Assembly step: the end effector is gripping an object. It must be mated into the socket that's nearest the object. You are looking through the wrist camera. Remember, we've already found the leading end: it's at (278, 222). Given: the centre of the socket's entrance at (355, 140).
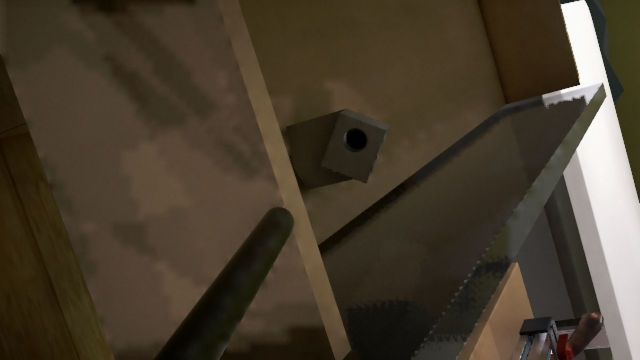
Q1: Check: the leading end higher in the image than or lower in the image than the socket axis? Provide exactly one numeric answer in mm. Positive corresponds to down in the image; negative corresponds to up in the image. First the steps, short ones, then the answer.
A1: Leading end at (278, 222), socket at (355, 140)
Gap along the axis ≈ 178.3 mm
Pushed straight in, it lands at (351, 144)
Its miss has a component of 4.5 px down in the image
Scale that way ≈ 1.74 px/mm
Offset = 4.5 / 1.74 = 2.6 mm
Answer: 2.6

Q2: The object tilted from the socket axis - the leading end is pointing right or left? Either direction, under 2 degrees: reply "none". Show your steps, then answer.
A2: Leading end at (278, 222)
50 mm back along its center line: (239, 279)
If it were straight, that would be at (229, 275)
The difference has a component of 10.3 px right
At about 4.09 px/mm, that's 10.3 / 4.09 = 2.5 mm
Its back end leans asin(2.5 / 50) = 3° that way, so its leading end points left
Answer: Left

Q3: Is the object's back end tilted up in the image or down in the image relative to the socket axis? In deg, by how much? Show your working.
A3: Leading end at (278, 222)
50 mm back along its center line: (239, 279)
If it were straight, that would be at (229, 275)
The difference has a component of 4.1 px down in the image
At about 4.05 px/mm, that's 4.1 / 4.05 = 1.0 mm
Its back end leans asin(1.0 / 50) = 1° that way, so its leading end points up in the image
Answer: 1 degree down
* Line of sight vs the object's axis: 19 degrees
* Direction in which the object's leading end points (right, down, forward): [0.12, -0.21, 0.97]
